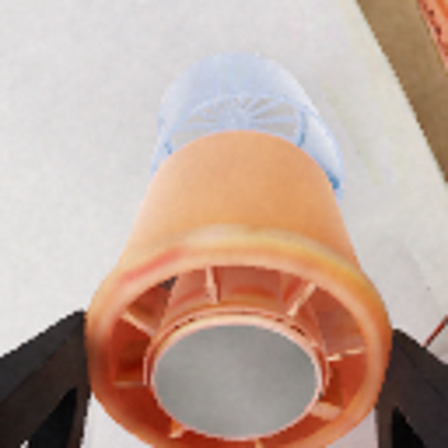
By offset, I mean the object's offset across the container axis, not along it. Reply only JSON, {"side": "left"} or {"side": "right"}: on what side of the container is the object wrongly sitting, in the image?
{"side": "left"}

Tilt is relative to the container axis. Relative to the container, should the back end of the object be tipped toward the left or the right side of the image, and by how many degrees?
Toward the right side, 6 degrees

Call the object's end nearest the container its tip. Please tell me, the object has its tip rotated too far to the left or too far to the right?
Too far to the right.
